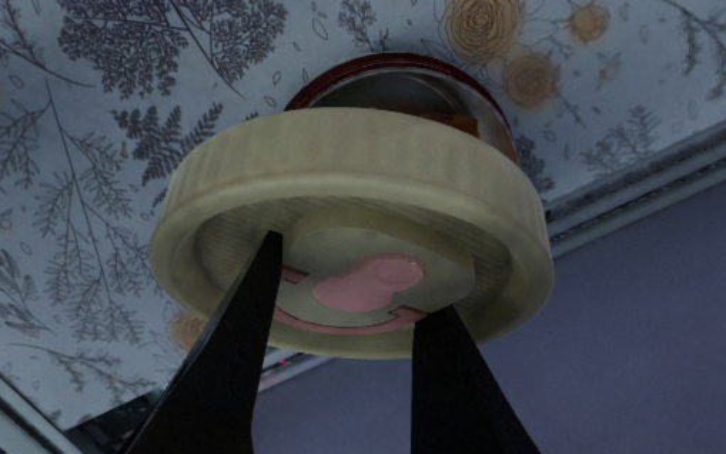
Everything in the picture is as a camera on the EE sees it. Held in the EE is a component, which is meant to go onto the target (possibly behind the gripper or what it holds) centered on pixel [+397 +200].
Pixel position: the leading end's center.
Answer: (354, 242)
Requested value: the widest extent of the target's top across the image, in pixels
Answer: 260
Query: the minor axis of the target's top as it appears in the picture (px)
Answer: 238
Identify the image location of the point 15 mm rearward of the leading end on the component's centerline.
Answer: (351, 283)
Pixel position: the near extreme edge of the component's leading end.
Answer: (271, 113)
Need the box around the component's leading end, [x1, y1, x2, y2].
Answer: [168, 106, 544, 312]
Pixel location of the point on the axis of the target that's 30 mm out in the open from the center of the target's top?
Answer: (409, 231)
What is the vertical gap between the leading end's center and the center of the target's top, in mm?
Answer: 42.7
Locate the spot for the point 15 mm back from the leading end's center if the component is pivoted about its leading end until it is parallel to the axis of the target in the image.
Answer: (357, 265)
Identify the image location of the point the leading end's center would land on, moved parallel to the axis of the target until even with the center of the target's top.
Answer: (348, 194)
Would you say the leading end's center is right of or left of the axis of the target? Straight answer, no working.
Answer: left
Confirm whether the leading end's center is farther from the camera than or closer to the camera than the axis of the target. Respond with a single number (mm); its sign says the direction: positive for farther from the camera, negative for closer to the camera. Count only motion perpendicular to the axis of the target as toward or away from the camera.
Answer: -8.3
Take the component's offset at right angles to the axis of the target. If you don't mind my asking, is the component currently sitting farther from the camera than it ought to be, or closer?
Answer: closer
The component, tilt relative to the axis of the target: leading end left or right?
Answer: right
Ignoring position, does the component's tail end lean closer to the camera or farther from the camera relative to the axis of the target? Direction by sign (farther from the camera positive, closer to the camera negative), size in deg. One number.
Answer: 29
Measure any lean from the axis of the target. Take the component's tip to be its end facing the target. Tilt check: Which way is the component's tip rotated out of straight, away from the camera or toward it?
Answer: The tip is rotated 29° toward the camera.
